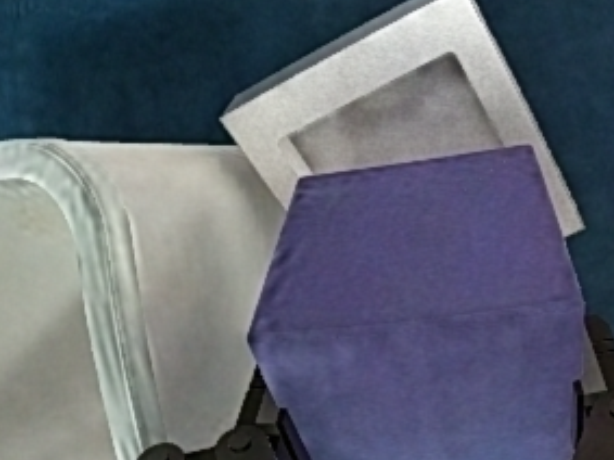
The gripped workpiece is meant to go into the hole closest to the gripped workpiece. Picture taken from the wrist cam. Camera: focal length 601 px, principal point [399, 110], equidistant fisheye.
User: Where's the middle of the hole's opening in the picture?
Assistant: [411, 180]
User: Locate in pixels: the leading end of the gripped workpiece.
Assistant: [432, 255]
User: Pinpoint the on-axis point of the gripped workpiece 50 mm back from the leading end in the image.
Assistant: [434, 372]
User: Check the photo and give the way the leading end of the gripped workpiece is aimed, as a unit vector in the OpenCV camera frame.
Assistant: [0.03, -0.40, 0.92]
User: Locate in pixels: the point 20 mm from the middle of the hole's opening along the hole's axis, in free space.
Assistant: [411, 210]
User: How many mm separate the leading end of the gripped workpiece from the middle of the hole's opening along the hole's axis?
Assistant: 33.6 mm
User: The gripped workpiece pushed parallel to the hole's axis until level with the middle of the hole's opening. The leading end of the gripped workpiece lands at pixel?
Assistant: [429, 201]
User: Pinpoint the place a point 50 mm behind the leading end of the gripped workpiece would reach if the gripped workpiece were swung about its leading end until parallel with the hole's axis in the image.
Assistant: [436, 370]
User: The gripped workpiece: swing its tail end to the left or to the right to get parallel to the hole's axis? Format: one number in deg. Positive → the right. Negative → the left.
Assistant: 0
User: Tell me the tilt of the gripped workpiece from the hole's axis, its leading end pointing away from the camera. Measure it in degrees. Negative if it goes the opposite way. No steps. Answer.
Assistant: -1
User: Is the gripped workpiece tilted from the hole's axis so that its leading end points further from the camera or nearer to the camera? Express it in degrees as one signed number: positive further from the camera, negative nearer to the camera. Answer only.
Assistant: -1
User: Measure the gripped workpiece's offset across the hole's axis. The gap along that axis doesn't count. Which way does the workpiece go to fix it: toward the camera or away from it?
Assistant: Toward the camera, 9.1 mm.
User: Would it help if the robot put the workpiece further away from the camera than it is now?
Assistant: No
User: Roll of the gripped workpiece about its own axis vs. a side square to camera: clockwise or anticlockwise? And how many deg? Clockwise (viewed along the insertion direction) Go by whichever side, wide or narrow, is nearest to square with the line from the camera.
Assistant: Anticlockwise, 7°
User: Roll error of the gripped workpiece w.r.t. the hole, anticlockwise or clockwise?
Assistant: Clockwise
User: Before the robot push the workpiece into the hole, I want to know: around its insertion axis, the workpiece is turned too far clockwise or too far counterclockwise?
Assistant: Too far clockwise
